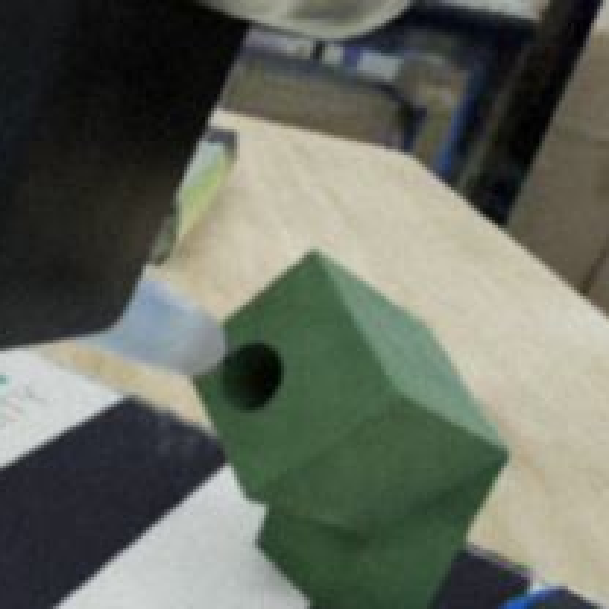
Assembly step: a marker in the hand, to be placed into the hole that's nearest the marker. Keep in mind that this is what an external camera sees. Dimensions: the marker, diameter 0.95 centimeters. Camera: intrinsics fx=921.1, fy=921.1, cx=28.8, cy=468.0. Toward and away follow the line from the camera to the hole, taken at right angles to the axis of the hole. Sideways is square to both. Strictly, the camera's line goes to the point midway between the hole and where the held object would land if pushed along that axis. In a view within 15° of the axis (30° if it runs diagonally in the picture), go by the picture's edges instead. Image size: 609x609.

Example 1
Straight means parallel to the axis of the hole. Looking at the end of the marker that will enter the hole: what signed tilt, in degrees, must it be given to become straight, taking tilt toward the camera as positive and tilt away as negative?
18.6°
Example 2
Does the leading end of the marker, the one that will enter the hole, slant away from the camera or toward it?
away
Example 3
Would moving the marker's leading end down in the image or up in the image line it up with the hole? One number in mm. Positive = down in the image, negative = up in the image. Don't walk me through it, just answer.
1.0
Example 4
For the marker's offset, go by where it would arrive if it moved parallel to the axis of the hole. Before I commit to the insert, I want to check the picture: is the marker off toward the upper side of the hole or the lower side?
It's off toward the upper side in the picture.
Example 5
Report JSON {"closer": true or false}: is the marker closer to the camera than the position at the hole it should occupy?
{"closer": true}
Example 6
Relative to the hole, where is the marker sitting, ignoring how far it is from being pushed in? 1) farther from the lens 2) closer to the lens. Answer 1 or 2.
2
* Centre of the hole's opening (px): [250, 377]
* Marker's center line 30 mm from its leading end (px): [141, 321]
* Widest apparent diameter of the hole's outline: 72 px
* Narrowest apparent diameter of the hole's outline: 58 px
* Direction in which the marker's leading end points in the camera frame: [0.50, 0.03, 0.87]
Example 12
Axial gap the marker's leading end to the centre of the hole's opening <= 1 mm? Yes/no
No
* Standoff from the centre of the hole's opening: 11.2 mm
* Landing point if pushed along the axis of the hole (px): [265, 376]
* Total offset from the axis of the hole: 2.5 mm
